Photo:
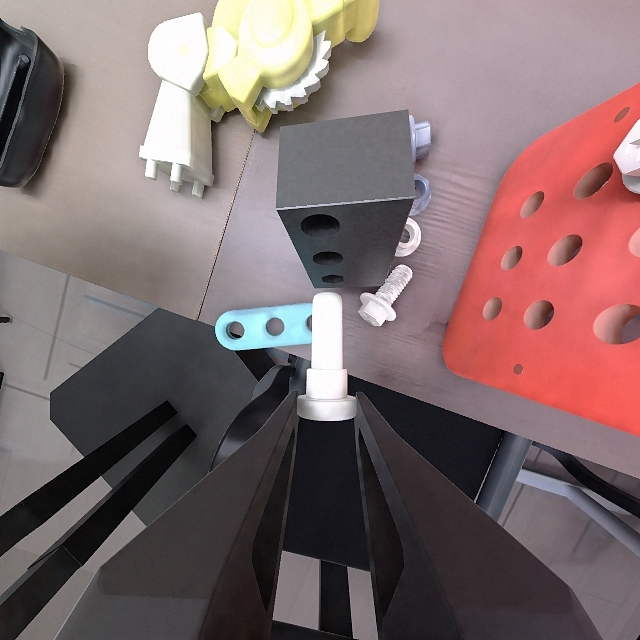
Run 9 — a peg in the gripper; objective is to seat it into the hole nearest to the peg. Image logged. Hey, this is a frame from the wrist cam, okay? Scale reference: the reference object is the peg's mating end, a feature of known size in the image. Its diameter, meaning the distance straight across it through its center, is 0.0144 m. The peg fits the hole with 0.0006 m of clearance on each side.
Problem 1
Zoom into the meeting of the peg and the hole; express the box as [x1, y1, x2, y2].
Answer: [210, 220, 440, 450]
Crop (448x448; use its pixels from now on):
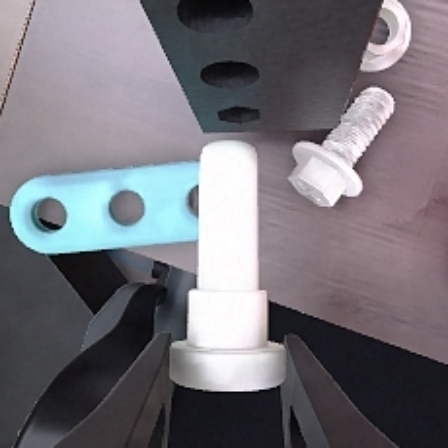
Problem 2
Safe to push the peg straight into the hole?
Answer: Yes. It's lined up and straight, so guide it straight in.
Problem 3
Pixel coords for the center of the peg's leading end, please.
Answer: (228, 146)
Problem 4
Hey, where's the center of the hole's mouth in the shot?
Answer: (229, 75)
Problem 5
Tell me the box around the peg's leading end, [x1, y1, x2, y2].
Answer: [202, 138, 255, 154]
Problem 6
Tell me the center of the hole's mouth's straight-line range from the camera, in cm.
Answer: 12.5 cm
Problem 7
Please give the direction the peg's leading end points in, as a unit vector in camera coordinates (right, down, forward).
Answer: [0.01, -0.98, 0.19]
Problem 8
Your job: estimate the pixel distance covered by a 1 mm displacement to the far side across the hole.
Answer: 1.8
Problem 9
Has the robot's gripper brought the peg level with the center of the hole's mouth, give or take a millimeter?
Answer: No
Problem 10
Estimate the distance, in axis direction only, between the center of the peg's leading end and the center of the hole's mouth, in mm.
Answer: 19.6 mm
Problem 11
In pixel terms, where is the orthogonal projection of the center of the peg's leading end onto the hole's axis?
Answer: (229, 147)
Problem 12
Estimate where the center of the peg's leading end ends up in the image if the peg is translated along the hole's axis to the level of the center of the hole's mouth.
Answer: (229, 75)
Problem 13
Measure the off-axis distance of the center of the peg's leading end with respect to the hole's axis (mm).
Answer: 0.4 mm
